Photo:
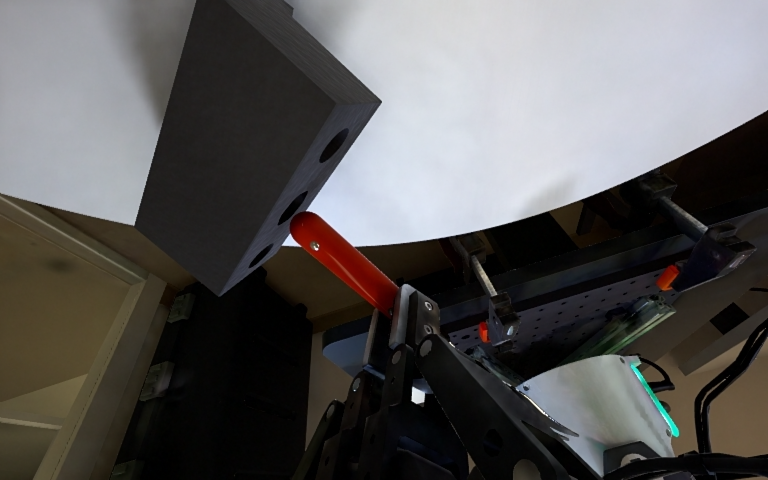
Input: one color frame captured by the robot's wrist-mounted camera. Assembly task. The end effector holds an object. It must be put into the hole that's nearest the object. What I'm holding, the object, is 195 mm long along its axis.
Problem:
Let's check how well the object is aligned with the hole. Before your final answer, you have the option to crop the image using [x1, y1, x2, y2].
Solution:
[230, 140, 400, 310]
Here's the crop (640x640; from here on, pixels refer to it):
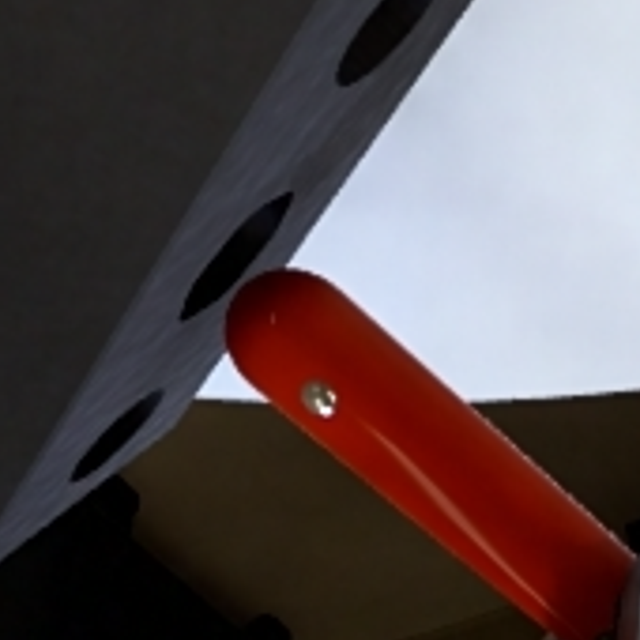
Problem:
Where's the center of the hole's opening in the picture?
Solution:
(236,257)
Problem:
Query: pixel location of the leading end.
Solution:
(239,289)
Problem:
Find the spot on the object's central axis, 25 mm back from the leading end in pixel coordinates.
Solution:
(384,414)
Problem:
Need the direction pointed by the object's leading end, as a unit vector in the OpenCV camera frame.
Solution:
[-0.75, -0.66, -0.09]
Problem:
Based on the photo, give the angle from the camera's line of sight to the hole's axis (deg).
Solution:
78
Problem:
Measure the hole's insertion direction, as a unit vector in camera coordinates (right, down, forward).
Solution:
[-0.75, -0.66, -0.08]
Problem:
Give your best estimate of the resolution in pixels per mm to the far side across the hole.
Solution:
1.7
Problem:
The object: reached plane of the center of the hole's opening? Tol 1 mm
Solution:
no
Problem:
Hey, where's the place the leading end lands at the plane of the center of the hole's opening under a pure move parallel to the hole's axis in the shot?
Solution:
(223,275)
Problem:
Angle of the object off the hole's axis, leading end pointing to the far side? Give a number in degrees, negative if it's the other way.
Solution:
0
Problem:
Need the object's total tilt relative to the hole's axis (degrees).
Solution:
0
